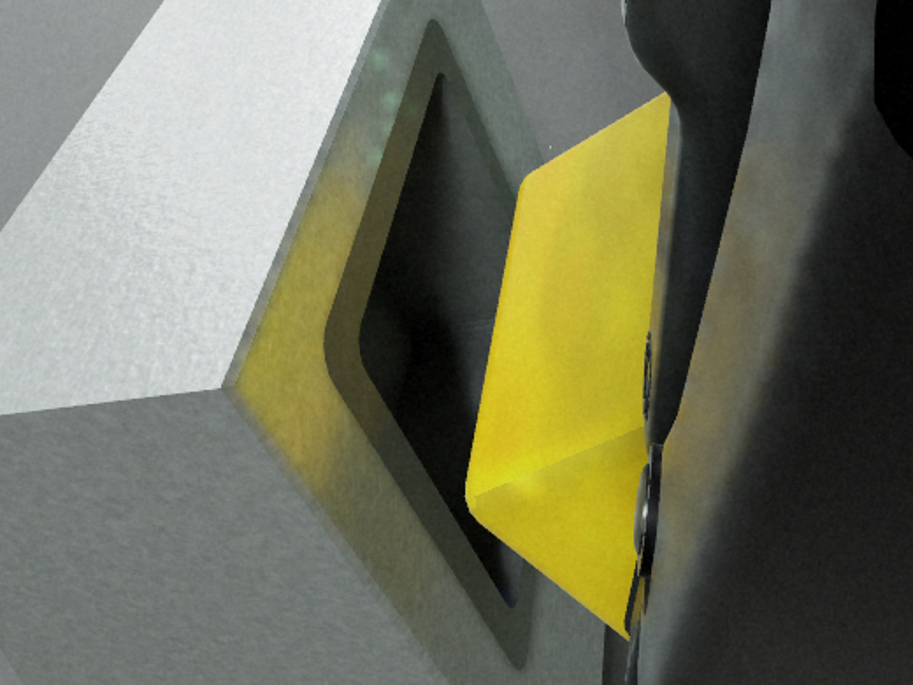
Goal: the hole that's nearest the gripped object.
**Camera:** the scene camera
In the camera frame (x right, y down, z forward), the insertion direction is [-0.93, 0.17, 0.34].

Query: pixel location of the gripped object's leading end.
(625, 445)
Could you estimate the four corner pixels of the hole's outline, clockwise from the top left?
(440, 62), (552, 320), (515, 619), (352, 349)
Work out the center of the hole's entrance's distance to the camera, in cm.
14.3 cm
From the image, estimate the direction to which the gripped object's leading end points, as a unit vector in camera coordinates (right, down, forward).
[-0.73, 0.46, 0.51]
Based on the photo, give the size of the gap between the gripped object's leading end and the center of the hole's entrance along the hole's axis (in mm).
19.6 mm
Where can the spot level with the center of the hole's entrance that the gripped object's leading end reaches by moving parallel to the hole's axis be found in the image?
(469, 459)
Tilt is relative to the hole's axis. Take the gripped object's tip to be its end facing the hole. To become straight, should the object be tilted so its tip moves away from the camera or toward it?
It should be tilted so its tip moves toward the camera.
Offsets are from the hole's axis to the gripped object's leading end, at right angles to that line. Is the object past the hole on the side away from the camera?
No
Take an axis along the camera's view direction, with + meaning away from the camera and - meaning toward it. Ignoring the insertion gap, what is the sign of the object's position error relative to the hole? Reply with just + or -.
-
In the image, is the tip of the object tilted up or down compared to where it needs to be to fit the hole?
down
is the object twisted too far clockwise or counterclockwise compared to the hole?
clockwise
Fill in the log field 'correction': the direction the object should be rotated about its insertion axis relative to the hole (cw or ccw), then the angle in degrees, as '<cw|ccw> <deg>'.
ccw 2
